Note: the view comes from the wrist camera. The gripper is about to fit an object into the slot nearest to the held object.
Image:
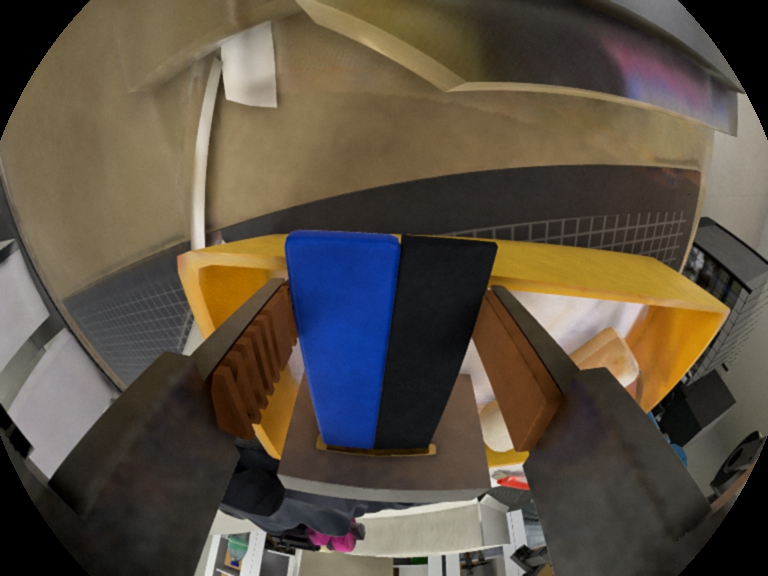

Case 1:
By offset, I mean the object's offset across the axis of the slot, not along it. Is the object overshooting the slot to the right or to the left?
left
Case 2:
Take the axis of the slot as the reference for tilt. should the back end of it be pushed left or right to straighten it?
right
